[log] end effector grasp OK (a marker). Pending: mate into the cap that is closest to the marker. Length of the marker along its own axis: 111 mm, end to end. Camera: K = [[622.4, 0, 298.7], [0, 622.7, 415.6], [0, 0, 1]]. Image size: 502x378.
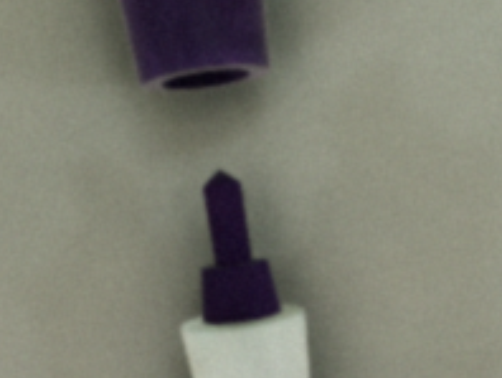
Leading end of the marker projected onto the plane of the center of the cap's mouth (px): (203, 76)
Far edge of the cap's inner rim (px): (207, 87)
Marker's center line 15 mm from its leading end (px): (237, 286)
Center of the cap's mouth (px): (206, 79)
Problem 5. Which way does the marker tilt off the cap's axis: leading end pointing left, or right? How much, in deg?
1° right
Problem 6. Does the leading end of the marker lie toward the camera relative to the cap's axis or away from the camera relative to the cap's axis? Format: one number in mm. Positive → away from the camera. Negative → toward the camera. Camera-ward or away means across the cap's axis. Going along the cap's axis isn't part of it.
-2
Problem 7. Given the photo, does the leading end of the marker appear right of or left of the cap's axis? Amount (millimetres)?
0 mm
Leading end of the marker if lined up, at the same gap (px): (221, 168)
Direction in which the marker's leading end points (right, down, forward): [-0.13, -0.94, -0.32]
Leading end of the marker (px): (218, 168)
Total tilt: 2°
